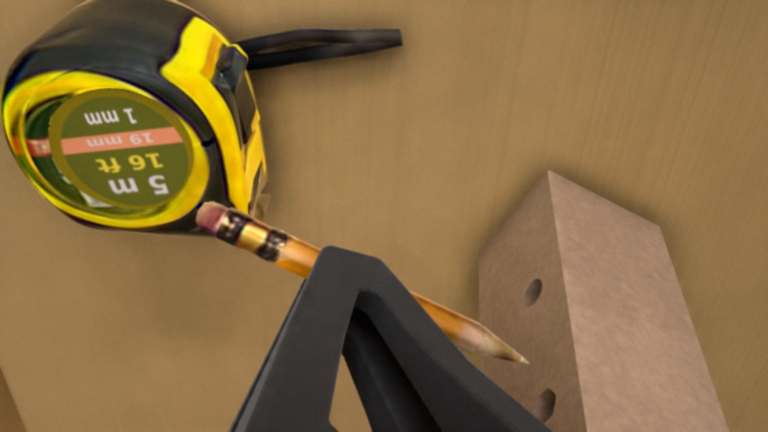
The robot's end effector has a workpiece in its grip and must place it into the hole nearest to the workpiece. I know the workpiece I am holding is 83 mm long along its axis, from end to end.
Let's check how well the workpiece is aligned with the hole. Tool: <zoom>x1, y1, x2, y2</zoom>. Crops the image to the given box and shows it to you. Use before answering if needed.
<zoom>360, 152, 640, 432</zoom>
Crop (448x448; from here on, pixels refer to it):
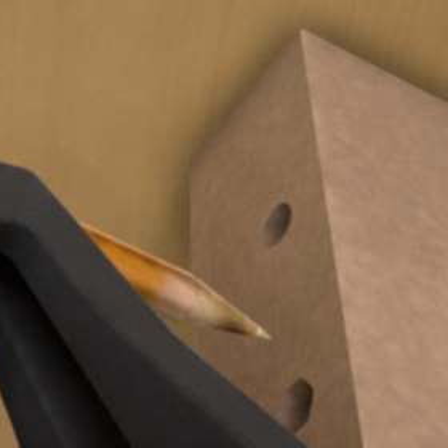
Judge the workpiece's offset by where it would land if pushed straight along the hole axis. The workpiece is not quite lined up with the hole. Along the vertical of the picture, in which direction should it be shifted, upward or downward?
Downward
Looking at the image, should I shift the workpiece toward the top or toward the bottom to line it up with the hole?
Shift it toward the bottom of the image.
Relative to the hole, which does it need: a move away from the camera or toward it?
away
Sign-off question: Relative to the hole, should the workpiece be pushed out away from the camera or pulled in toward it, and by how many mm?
Out away from the camera, 4.3 mm
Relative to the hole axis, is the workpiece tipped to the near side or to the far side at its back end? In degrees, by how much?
Far side, 2 deg
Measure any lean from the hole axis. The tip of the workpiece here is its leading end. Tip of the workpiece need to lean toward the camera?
No
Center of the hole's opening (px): (294, 407)
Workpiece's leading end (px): (272, 339)
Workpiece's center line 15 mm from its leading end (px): (184, 297)
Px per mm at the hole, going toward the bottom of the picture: 6.7
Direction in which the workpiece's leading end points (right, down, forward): [0.88, 0.44, 0.18]
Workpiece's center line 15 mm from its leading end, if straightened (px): (184, 301)
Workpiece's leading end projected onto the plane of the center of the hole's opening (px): (327, 363)
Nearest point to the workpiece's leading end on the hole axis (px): (240, 384)
